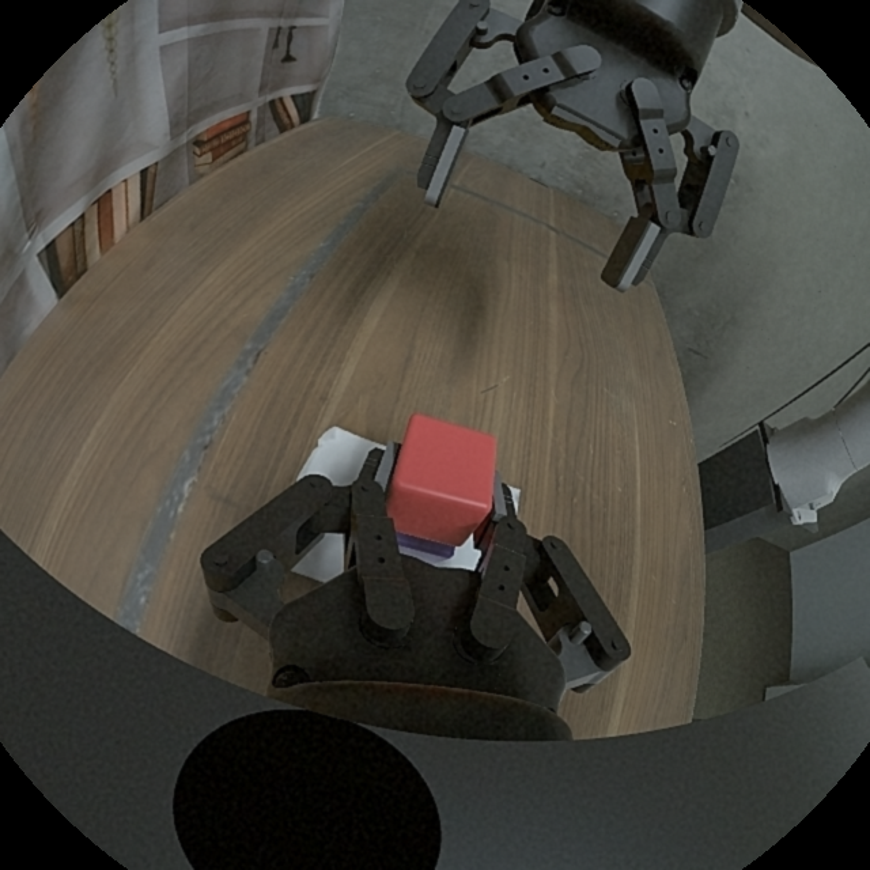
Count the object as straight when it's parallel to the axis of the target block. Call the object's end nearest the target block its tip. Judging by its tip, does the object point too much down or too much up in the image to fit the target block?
down
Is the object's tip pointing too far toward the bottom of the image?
Yes
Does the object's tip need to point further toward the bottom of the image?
No
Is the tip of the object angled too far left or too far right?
Too far right
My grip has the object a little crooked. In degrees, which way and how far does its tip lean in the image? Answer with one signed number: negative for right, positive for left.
-2°
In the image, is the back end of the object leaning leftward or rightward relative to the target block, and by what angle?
Leftward, 2°
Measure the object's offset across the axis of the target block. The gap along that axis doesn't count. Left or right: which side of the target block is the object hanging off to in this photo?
left
